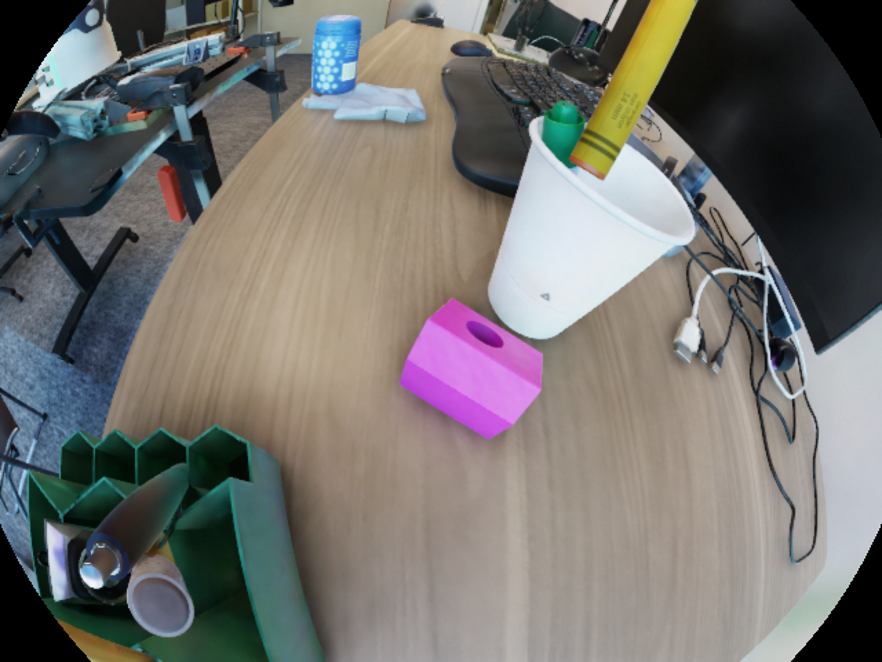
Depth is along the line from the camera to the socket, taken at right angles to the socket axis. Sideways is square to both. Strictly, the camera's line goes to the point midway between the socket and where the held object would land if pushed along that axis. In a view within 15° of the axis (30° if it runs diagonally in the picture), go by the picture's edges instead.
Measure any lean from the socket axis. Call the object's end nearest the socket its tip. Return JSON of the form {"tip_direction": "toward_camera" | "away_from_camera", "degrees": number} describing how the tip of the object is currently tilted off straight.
{"tip_direction": "away_from_camera", "degrees": 11.0}
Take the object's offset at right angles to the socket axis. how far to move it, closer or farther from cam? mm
farther, 3.0 mm
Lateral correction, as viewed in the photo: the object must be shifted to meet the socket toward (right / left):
Left
